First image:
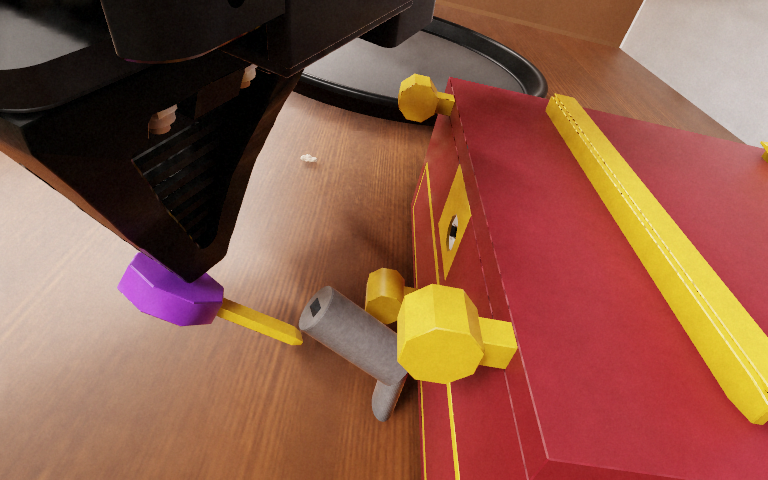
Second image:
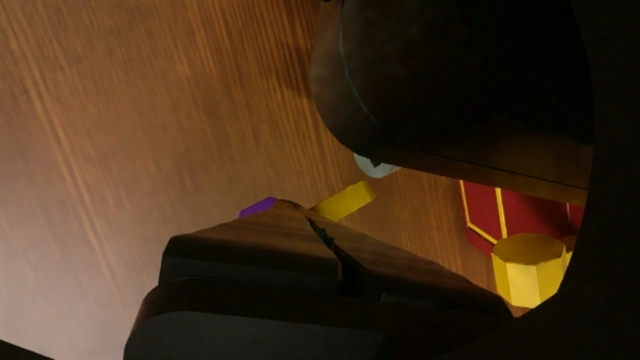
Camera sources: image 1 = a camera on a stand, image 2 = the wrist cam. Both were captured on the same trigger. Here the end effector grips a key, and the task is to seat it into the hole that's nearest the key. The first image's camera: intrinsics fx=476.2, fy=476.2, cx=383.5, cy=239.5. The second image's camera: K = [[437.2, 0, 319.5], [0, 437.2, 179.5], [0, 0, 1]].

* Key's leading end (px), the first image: x=301, y=338
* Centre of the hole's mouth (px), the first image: x=315, y=307
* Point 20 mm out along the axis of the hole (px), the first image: x=266, y=273
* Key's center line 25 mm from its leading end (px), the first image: x=226, y=308
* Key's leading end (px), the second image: x=370, y=187
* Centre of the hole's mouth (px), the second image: x=371, y=154
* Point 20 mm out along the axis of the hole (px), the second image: x=329, y=174
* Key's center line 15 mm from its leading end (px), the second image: x=337, y=206
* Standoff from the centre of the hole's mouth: 0.5 mm
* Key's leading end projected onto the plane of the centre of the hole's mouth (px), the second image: x=371, y=187
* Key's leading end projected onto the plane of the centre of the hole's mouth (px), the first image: x=302, y=339

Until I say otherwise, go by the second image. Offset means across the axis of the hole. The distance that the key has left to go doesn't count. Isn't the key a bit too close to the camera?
No

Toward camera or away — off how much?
7.5 mm away from the camera.

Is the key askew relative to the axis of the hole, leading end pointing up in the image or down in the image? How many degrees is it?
1.2 deg up

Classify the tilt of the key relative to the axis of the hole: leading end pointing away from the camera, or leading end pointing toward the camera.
Toward
